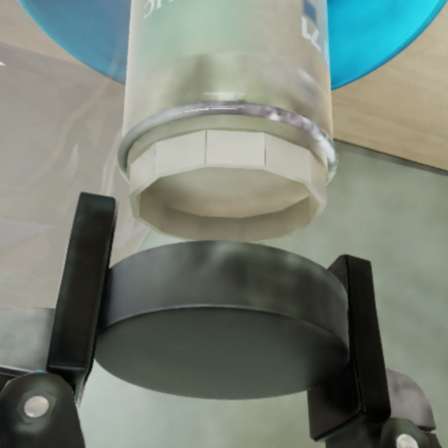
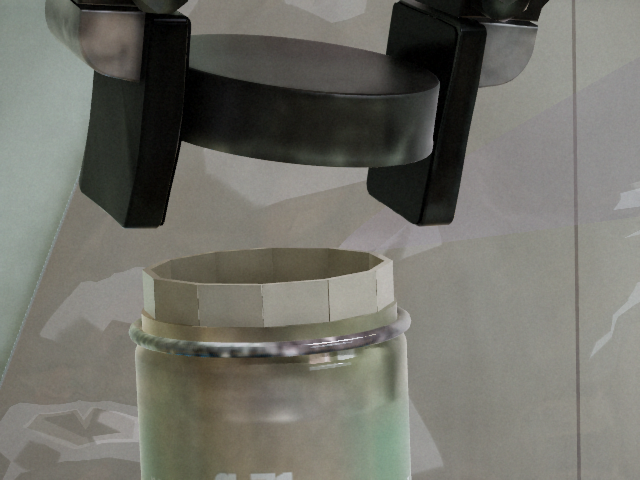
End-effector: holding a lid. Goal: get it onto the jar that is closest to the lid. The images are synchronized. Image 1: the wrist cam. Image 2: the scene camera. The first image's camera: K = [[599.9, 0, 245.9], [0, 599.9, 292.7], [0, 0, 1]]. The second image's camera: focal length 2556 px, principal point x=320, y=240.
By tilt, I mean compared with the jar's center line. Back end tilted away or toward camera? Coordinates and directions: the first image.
toward
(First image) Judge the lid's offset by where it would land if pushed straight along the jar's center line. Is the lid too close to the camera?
Yes.
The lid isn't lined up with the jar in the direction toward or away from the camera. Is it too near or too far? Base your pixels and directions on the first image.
Too near
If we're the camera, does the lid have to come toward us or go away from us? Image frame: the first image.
away from us
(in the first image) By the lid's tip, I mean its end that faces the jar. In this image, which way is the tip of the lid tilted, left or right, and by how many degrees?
Right, 2 degrees
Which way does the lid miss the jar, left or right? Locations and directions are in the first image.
left
